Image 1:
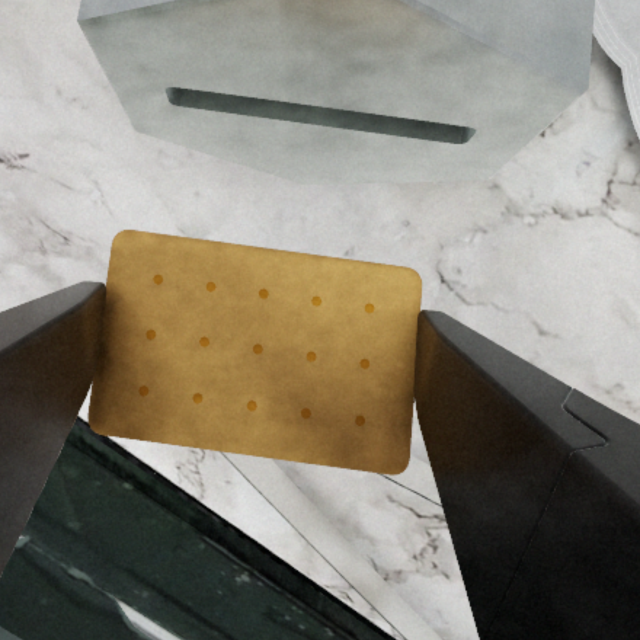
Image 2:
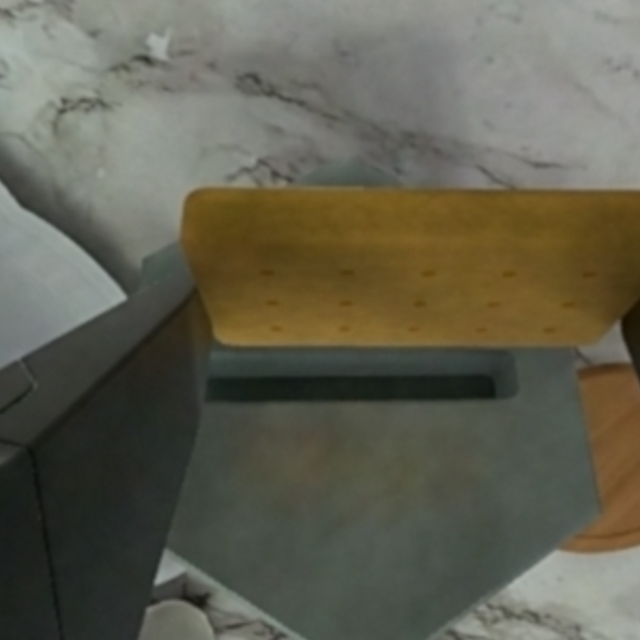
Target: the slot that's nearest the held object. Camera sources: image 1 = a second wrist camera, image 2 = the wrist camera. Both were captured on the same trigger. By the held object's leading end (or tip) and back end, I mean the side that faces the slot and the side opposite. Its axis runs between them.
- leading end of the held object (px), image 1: (268, 250)
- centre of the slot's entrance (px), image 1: (318, 116)
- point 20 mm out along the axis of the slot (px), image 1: (304, 216)
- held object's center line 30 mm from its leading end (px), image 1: (246, 411)
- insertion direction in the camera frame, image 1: [0.14, -0.98, 0.15]
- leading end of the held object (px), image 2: (405, 324)
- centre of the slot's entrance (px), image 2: (355, 375)
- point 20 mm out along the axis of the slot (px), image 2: (364, 342)
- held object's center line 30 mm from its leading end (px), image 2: (434, 238)
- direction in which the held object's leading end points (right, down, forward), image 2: [-0.01, 0.53, 0.85]
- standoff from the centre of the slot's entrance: 27 mm
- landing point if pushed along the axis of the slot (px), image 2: (387, 373)
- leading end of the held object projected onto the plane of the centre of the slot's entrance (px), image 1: (288, 112)
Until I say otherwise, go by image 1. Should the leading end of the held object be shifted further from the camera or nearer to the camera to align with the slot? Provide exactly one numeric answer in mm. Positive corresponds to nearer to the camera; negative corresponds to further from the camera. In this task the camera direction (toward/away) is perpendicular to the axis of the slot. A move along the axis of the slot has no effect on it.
0
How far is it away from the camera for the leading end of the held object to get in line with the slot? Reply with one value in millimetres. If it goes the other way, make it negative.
0
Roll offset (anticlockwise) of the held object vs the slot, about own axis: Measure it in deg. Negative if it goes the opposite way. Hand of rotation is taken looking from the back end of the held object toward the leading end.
-1.0
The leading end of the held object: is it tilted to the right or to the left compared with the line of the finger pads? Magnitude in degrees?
right, 2.9 degrees
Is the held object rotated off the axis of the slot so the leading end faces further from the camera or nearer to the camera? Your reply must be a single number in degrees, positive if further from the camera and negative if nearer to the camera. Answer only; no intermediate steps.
-1.3
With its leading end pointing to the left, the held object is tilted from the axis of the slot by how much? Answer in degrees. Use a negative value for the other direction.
0.5
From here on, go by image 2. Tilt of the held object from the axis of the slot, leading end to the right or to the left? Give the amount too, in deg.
right, 0.9 degrees
